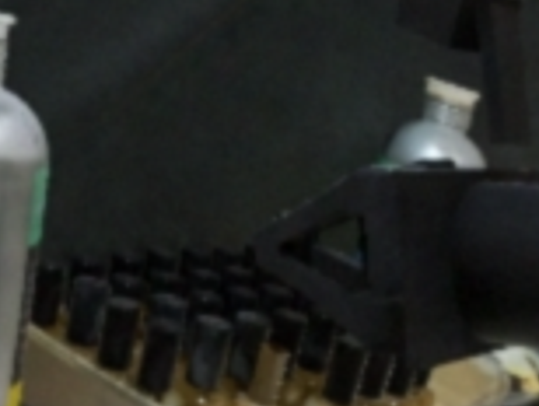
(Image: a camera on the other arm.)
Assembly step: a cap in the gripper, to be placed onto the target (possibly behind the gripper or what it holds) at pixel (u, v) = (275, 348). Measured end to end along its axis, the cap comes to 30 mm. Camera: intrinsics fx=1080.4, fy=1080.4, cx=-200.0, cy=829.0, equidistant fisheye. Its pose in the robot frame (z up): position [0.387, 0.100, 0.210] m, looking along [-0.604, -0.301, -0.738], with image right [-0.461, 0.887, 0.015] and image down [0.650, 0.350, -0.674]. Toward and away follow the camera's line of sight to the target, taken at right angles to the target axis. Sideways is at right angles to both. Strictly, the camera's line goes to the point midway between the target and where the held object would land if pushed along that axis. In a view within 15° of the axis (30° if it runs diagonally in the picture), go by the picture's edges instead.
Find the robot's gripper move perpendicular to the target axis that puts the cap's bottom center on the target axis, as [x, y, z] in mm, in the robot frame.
[0.0, 0.1, 0.0]
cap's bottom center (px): (290, 284)
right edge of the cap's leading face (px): (309, 287)
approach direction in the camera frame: [-0.02, 0.67, 0.74]
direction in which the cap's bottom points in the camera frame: [0.10, 0.70, 0.71]
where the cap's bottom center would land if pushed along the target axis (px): (274, 348)
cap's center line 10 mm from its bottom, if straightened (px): (295, 261)
